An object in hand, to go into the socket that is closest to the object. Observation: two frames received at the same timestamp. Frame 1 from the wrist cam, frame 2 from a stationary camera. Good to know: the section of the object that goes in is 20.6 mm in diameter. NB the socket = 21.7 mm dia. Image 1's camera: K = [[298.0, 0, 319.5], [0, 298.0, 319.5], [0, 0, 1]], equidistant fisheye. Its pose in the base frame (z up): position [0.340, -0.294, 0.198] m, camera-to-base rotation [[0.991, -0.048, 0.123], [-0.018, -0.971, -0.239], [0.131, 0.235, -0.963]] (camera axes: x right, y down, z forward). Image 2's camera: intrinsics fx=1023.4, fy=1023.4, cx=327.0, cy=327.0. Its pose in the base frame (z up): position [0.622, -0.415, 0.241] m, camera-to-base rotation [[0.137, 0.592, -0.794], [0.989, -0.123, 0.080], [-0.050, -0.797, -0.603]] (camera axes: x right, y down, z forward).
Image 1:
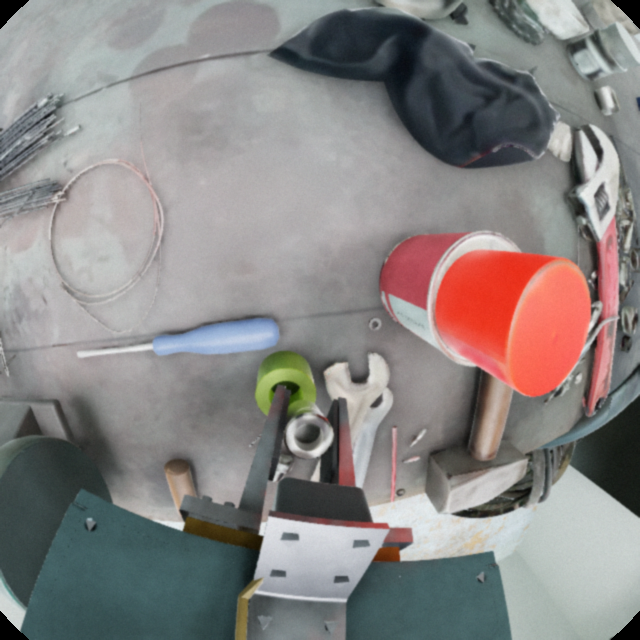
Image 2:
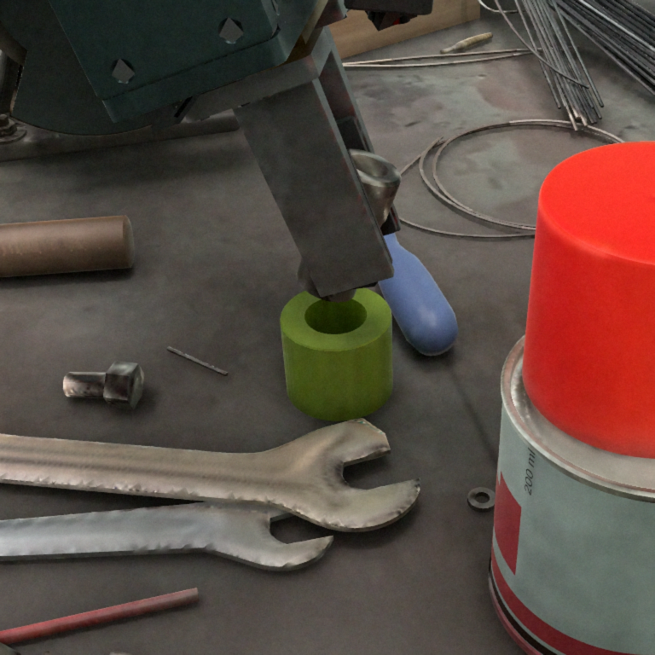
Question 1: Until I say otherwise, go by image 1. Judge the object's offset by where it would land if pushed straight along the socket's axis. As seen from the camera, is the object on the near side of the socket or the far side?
far
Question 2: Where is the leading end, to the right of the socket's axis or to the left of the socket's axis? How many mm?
Right, 8.7 mm
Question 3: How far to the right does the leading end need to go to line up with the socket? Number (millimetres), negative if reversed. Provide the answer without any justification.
-8.7
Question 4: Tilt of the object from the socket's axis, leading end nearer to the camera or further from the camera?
Further
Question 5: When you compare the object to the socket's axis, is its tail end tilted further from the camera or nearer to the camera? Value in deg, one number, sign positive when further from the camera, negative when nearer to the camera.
-21
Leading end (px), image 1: [302, 416]
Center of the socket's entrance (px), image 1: [285, 396]
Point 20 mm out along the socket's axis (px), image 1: [286, 412]
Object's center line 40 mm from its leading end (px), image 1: [308, 434]
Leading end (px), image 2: [325, 283]
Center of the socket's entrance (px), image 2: [335, 315]
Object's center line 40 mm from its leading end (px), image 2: [365, 177]
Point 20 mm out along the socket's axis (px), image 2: [333, 266]
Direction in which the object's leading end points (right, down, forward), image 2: [-0.30, 0.78, 0.54]
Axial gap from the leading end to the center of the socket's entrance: 19.9 mm
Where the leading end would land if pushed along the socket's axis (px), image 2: [328, 331]
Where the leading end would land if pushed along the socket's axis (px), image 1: [300, 400]
